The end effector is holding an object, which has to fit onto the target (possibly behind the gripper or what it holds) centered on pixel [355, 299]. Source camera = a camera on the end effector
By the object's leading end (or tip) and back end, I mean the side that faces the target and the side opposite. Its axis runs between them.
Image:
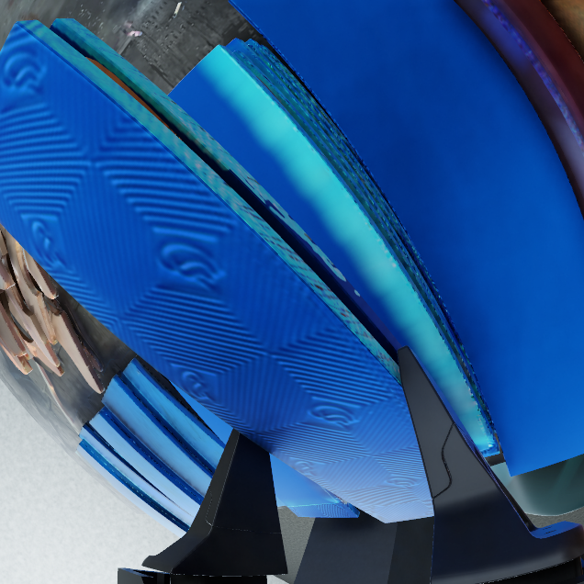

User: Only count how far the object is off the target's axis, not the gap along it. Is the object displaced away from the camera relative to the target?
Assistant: Yes

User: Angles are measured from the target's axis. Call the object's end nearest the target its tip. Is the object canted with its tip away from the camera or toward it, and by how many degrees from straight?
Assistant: Tip toward the camera, 7°

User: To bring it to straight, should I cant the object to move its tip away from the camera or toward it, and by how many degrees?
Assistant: Tip away from the camera, 7°

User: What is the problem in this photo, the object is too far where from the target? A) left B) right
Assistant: A

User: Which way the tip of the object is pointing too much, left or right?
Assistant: It points too much to the left.
